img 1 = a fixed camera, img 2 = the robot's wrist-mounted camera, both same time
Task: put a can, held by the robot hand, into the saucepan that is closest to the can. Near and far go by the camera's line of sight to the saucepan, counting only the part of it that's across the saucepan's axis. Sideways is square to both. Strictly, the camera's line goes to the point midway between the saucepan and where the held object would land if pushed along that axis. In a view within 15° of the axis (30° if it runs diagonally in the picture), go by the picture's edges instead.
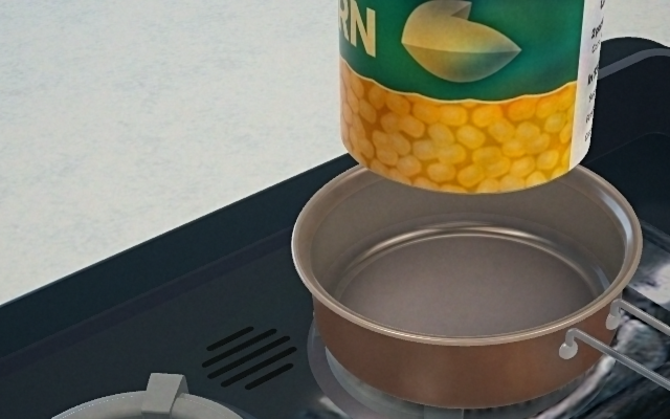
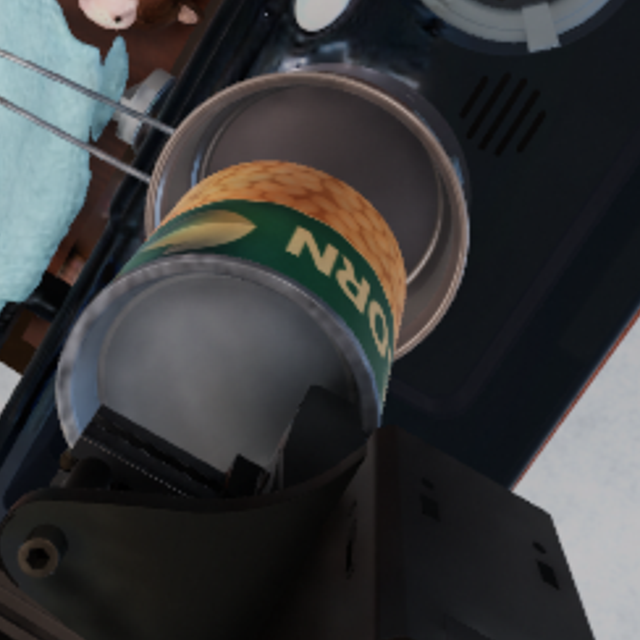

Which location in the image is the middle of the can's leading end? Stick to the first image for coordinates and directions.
[464, 133]

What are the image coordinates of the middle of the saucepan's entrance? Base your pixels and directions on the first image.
[465, 230]

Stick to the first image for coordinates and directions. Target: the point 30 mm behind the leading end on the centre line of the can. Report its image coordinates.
[468, 28]

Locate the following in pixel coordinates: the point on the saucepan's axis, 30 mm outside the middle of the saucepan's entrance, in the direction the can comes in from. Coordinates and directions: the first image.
[462, 139]

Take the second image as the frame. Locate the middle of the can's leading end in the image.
[280, 278]

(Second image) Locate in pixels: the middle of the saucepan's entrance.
[304, 233]

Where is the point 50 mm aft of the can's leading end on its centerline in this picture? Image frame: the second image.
[222, 395]

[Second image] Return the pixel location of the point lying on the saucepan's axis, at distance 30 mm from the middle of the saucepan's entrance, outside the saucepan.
[283, 274]

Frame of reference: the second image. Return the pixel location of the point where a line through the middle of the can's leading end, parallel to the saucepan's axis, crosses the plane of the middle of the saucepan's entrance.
[303, 233]

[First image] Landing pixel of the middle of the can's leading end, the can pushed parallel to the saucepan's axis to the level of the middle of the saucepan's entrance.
[466, 230]

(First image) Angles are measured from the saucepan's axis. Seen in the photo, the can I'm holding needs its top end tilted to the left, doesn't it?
Yes

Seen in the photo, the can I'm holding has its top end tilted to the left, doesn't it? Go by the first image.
No

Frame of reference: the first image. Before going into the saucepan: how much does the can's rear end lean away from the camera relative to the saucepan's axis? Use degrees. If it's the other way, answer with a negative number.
+3

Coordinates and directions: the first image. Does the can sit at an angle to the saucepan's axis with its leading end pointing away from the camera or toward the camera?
Toward
